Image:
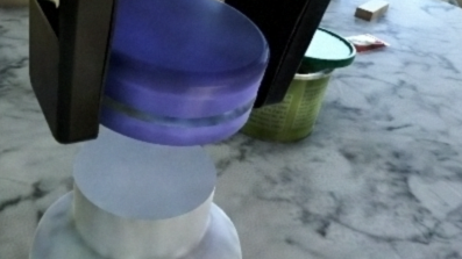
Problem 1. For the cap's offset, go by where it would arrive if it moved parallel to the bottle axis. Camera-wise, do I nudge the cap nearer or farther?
farther
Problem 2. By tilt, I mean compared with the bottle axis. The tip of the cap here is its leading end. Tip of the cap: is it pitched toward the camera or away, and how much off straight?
Away, 3.7°
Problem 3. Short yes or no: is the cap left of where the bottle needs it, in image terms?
No
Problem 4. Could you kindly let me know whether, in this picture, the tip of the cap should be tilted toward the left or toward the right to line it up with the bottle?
The tip should be tilted toward the right.
